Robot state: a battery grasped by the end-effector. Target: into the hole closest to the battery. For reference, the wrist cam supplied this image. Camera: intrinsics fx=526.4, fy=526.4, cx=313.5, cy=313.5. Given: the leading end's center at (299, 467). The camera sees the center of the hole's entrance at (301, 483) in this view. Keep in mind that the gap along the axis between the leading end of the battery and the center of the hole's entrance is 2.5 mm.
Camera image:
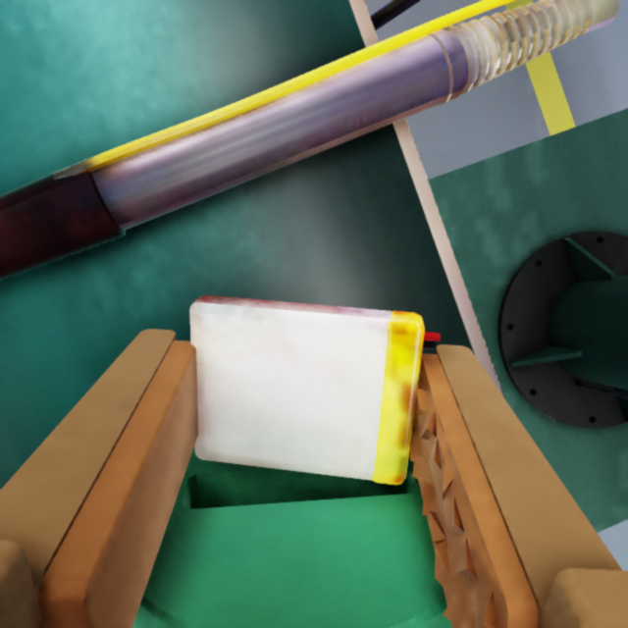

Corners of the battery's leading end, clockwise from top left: (203, 447), (404, 471), (405, 489), (192, 463)
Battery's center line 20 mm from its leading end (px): (306, 320)
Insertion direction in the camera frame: [0.01, 0.96, 0.29]
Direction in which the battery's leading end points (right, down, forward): [-0.06, 0.96, 0.27]
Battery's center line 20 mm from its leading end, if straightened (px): (296, 320)
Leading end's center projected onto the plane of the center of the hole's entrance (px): (299, 483)
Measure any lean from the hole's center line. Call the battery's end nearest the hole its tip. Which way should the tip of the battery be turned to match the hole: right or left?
Right
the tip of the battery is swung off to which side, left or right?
left
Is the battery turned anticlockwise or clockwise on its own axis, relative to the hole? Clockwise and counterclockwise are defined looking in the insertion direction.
Clockwise
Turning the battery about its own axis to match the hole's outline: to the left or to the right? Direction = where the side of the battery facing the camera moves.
Right
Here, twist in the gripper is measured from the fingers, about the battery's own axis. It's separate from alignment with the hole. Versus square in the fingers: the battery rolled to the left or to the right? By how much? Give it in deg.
Left, 7°
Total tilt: 4°
